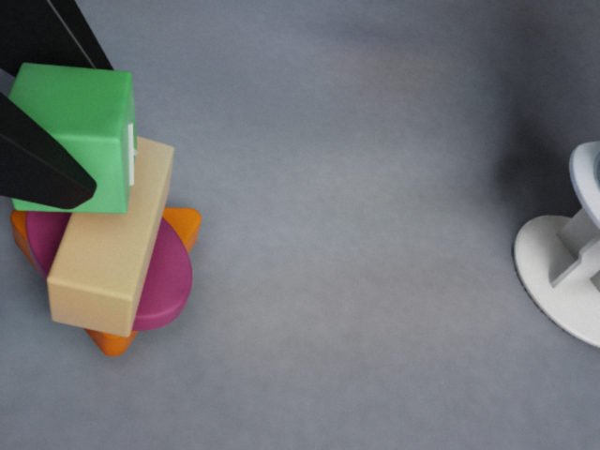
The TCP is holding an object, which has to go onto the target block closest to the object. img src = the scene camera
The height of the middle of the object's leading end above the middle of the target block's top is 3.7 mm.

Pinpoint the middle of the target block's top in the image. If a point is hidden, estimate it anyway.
(117, 202)
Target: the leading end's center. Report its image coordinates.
(80, 175)
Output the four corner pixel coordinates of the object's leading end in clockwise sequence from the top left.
(39, 138), (138, 144), (127, 216), (14, 211)
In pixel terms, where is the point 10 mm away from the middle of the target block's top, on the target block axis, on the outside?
(118, 179)
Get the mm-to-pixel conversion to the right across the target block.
3.7
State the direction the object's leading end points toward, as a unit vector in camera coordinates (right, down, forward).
[-0.15, 0.67, 0.73]
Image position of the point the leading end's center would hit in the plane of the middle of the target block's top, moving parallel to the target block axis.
(80, 184)
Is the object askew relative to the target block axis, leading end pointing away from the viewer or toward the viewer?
toward
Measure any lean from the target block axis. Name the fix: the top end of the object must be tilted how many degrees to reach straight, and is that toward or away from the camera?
5 degrees toward the camera
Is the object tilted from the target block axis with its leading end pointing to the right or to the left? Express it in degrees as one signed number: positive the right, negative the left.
6
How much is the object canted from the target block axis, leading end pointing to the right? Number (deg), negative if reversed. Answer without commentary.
6
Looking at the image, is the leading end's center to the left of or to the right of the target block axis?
left
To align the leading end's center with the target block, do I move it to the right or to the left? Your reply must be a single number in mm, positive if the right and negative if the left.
9.8
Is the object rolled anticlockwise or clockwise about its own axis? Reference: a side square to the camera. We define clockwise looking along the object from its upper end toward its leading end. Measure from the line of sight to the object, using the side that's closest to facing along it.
clockwise
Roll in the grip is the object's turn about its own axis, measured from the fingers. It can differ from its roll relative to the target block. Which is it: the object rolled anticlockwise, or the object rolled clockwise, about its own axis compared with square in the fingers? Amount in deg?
anticlockwise, 8°
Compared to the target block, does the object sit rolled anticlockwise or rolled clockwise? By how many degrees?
anticlockwise, 7°
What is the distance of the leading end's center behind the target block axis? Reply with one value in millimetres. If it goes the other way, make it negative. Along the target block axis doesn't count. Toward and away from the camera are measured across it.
6.4
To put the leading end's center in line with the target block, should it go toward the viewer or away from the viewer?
toward
